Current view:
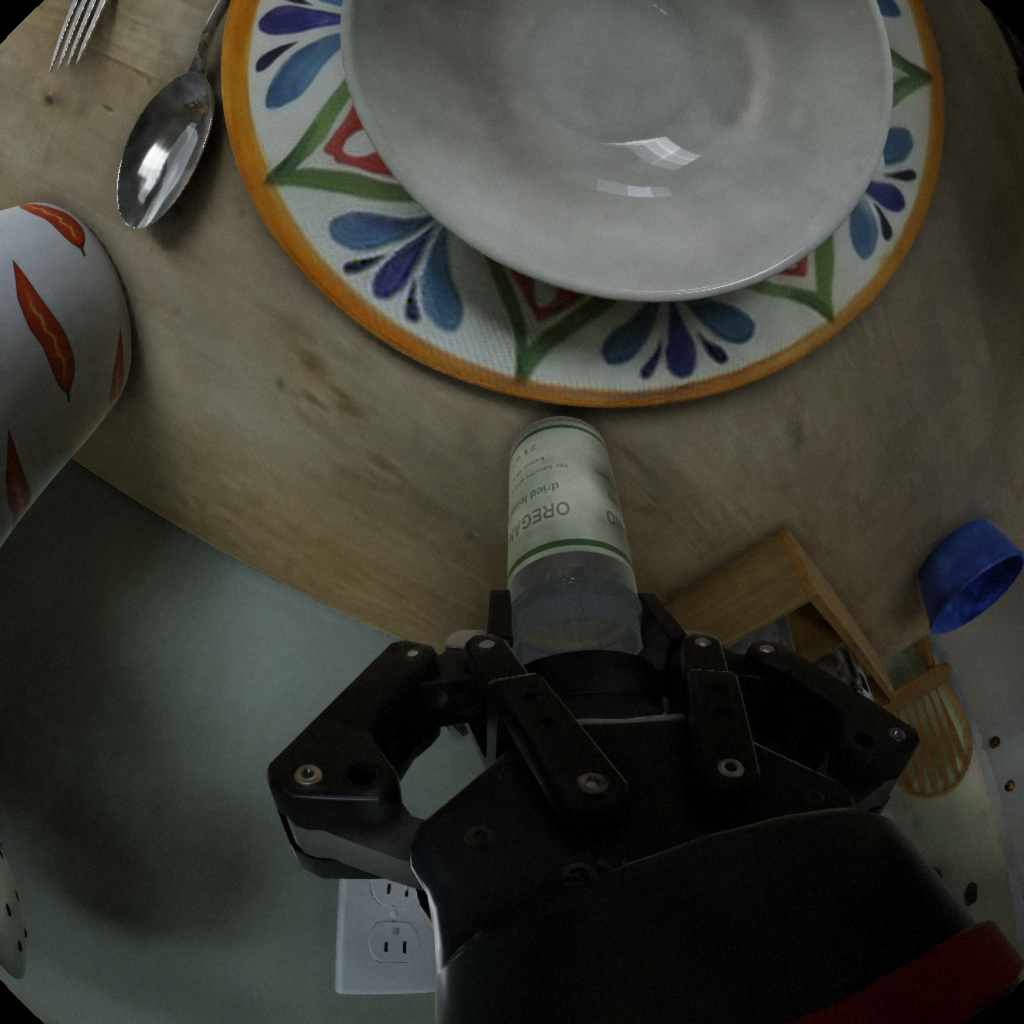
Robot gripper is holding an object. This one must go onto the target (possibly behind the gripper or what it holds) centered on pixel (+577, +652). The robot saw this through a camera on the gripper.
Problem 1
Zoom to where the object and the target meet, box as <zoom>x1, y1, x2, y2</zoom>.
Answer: <zoom>440, 560, 690, 810</zoom>
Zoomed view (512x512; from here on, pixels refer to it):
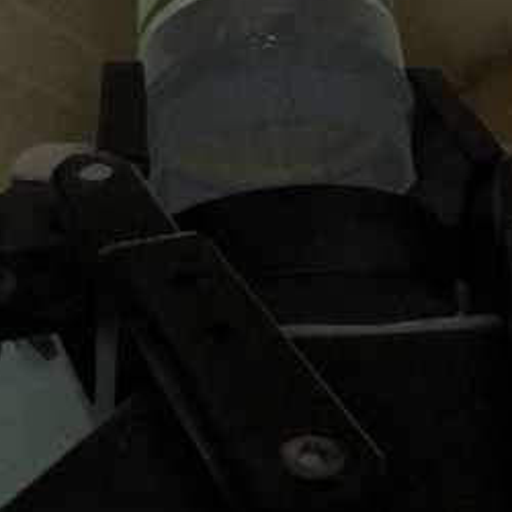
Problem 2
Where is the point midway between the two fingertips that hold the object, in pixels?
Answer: (266, 111)
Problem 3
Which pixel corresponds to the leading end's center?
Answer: (288, 261)
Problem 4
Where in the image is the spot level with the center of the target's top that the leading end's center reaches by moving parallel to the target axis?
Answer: (282, 197)
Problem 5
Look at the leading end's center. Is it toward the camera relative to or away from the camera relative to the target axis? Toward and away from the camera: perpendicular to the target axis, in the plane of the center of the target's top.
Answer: away
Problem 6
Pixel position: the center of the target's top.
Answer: (281, 188)
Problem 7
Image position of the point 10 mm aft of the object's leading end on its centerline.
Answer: (293, 319)
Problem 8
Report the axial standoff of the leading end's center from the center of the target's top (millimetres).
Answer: 11.7 mm
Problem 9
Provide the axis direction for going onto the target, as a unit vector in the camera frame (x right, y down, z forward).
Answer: [0.00, -0.69, 0.72]
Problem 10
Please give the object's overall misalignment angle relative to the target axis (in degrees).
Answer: 0 degrees
